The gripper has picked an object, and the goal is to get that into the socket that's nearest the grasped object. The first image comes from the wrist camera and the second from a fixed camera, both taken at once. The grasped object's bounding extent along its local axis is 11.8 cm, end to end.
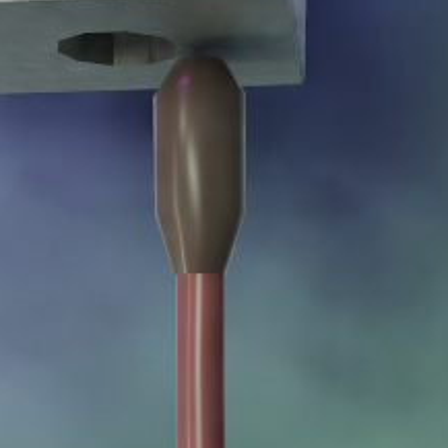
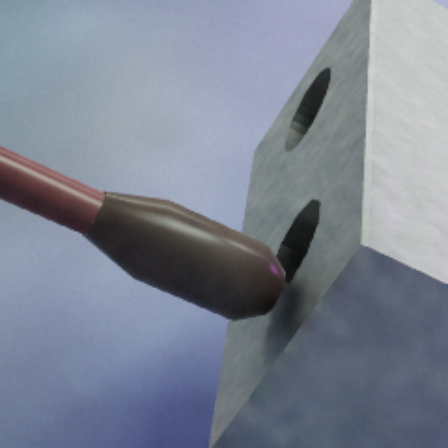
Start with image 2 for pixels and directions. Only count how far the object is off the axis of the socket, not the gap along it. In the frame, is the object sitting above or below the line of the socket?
Below
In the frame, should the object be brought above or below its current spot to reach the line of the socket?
Above
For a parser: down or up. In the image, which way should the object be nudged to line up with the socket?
up
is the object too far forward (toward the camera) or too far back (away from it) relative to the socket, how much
too far forward, 5.8 mm
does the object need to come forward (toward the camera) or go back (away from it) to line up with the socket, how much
back, 5.8 mm
